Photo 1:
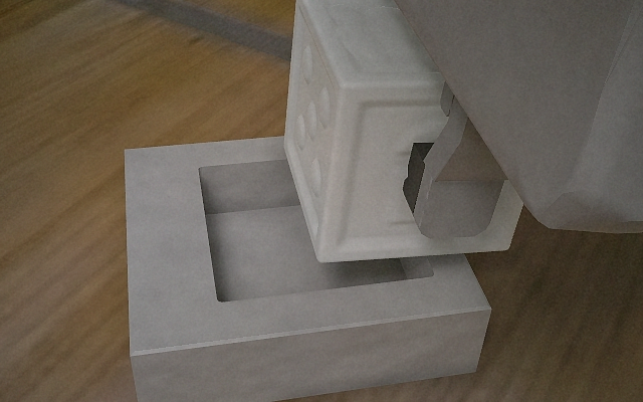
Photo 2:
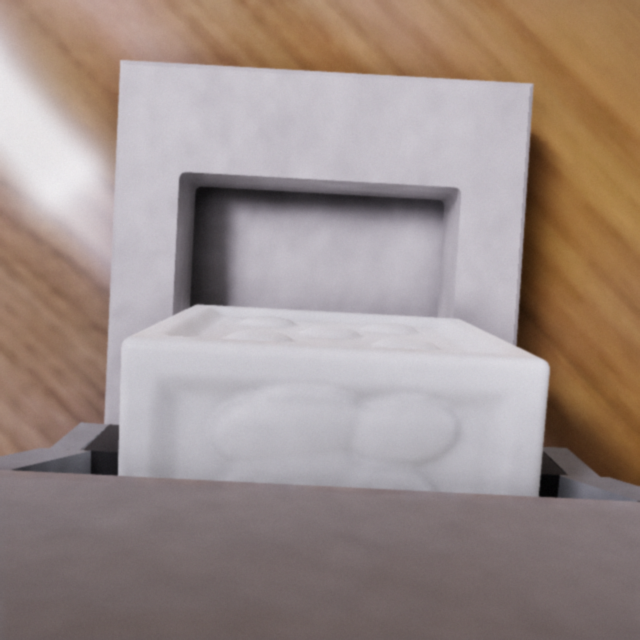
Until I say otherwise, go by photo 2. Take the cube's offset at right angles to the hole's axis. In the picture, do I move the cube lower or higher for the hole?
Move it higher in the picture.
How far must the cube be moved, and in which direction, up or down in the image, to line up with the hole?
25 mm up
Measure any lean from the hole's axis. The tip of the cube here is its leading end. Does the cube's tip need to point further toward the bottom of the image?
Yes
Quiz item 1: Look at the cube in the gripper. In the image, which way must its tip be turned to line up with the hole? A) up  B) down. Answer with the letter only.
B
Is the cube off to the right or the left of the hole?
It's off to the right.
